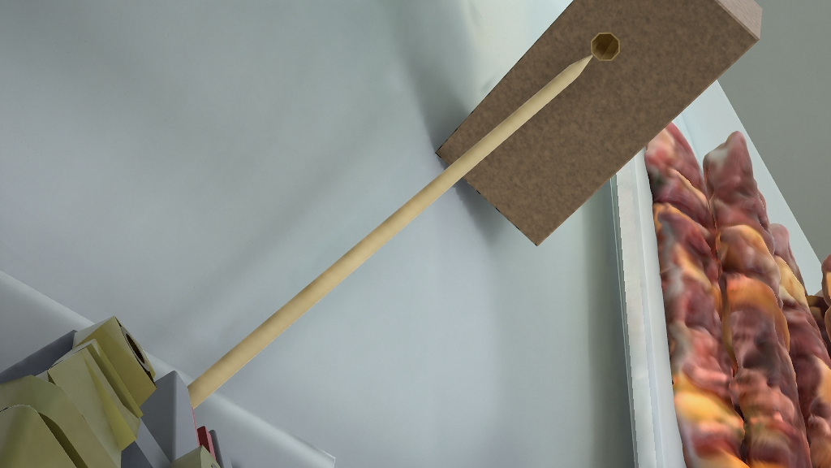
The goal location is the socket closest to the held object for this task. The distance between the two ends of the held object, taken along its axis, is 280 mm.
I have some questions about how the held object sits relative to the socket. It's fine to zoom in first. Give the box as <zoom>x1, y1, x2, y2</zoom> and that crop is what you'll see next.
<zoom>510, 10, 630, 130</zoom>
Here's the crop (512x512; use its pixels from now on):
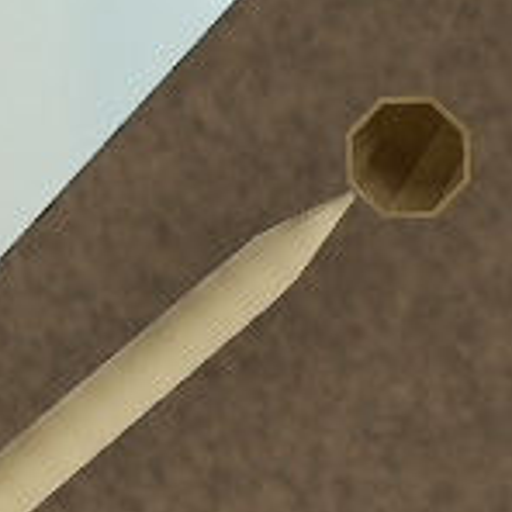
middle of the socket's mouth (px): (407, 157)
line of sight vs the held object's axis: 36°
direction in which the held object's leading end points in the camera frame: [0.58, -0.51, 0.63]
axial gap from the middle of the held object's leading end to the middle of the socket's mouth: 15.0 mm
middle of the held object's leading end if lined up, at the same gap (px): (374, 208)
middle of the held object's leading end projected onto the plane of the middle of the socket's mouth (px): (385, 145)
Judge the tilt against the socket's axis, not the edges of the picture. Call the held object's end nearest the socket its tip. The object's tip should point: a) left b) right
a
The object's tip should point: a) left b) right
a
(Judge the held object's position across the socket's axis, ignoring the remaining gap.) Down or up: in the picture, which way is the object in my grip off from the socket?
up
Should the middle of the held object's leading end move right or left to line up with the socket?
right
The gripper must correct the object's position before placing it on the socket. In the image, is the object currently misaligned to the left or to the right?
To the left
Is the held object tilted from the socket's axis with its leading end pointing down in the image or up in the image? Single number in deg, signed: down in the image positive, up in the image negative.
-11
